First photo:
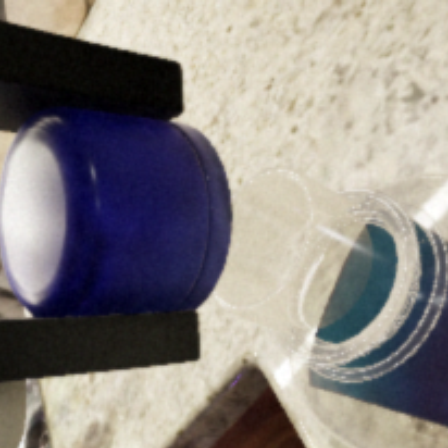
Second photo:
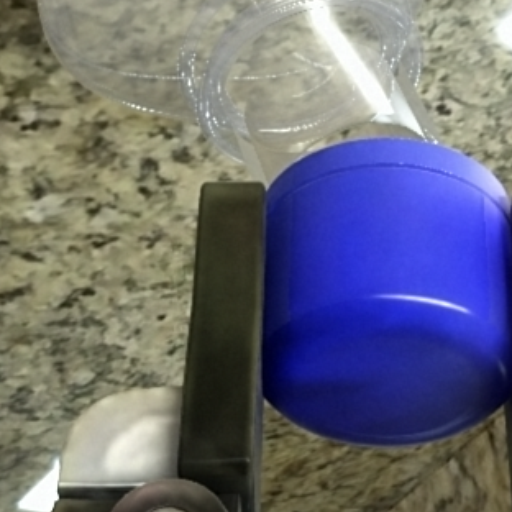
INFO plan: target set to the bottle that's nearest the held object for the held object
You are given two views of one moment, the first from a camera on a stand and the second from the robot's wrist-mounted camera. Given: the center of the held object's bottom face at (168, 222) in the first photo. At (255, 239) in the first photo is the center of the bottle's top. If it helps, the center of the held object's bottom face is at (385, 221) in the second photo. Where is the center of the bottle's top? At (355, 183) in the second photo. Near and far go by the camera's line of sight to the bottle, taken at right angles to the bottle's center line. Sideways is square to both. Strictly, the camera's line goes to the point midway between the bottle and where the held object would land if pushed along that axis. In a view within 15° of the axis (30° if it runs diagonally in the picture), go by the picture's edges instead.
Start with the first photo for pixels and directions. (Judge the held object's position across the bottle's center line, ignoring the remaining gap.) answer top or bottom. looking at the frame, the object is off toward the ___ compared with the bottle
bottom

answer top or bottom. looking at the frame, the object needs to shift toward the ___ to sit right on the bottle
top

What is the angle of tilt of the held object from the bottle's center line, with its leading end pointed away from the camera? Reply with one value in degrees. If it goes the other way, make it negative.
+8

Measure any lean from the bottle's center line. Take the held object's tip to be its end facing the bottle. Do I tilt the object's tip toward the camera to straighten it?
Yes.

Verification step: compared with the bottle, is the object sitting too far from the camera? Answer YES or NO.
YES

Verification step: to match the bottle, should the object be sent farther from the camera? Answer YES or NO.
NO

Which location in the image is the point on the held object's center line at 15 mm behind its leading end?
(85, 219)

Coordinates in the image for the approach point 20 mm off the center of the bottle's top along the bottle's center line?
(157, 193)

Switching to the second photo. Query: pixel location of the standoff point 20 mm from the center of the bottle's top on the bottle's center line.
(408, 301)

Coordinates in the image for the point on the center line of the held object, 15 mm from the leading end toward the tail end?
(386, 324)

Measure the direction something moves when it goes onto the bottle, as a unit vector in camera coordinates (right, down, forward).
[-0.32, -0.66, 0.68]

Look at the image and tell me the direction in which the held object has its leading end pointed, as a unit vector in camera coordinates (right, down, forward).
[0.01, -0.71, 0.71]

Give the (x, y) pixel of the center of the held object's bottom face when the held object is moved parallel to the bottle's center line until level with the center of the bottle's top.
(352, 148)

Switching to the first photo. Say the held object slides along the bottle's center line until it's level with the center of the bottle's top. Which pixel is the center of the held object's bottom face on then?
(226, 248)

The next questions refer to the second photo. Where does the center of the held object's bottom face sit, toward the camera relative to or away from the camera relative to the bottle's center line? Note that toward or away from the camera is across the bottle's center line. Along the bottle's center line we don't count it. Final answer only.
Toward
